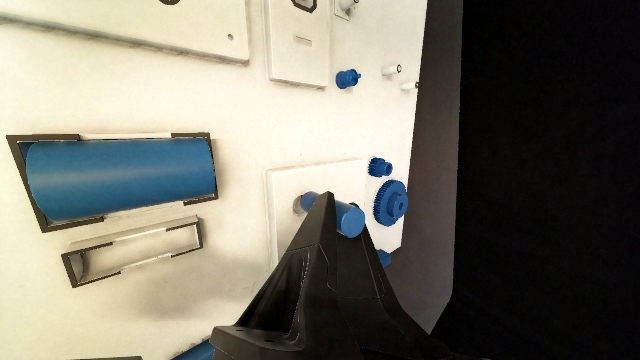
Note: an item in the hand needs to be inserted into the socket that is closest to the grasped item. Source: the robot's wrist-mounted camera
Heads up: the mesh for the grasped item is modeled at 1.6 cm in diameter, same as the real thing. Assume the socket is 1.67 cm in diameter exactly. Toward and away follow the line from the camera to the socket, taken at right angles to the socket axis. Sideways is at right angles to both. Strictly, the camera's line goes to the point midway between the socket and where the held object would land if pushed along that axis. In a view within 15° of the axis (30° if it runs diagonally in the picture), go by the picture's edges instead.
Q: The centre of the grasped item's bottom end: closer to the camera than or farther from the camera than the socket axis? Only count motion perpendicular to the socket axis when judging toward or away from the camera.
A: Closer

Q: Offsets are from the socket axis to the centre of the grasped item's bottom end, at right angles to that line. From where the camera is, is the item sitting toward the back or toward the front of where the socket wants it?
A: front
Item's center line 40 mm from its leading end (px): (343, 217)

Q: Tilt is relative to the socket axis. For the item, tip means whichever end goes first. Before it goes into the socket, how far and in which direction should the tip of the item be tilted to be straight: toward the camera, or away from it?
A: 9° toward the camera

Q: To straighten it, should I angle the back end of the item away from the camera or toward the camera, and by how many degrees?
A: Away from the camera, 9 degrees
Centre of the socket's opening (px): (301, 204)
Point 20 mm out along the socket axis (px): (316, 212)
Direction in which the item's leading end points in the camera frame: [-0.50, -0.12, 0.85]
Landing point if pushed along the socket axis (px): (294, 194)

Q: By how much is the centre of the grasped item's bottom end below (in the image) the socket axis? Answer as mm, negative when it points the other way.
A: -4.8

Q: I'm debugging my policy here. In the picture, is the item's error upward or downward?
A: Upward
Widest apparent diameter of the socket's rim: 20 px
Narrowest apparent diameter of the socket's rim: 16 px
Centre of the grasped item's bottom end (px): (310, 202)
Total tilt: 9°
